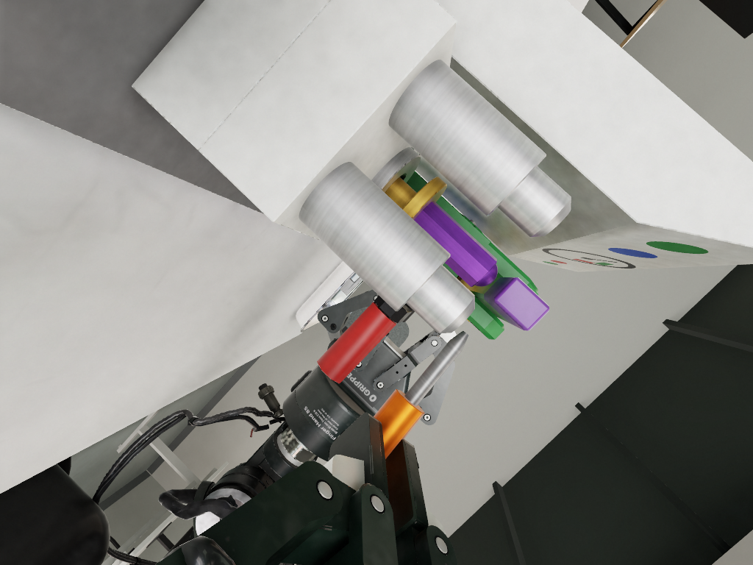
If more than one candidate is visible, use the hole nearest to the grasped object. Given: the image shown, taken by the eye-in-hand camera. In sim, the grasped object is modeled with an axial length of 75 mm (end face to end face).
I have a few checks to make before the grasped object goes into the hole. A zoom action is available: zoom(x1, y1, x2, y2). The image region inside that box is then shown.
zoom(390, 280, 500, 390)
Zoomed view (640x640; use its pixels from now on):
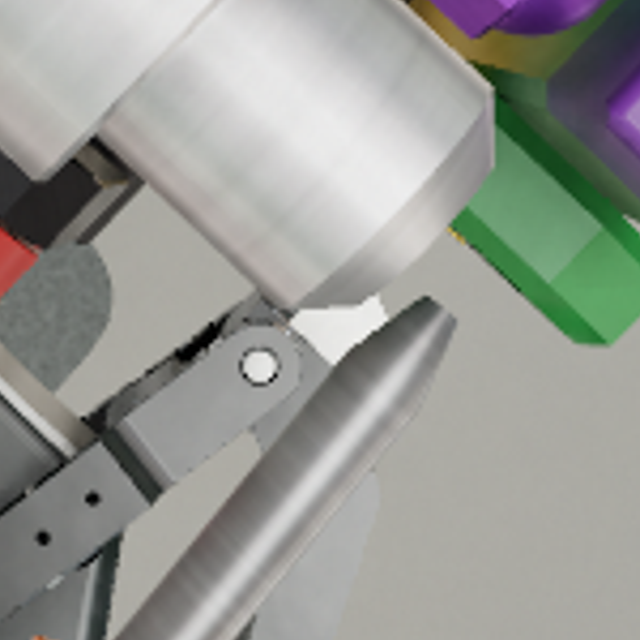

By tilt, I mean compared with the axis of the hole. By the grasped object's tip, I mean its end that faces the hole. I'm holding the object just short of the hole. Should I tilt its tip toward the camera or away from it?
Toward the camera.

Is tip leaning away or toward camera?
away

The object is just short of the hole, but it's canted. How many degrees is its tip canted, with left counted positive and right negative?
+5°

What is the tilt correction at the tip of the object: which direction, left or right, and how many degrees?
Right, 5°
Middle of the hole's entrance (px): [453, 228]
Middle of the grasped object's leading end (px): [441, 308]
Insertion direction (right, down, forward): [0.69, -0.72, -0.06]
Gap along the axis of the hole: 0.0044 m
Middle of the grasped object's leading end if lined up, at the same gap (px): [408, 275]
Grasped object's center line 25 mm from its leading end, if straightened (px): [176, 582]
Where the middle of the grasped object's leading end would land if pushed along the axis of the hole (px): [488, 259]
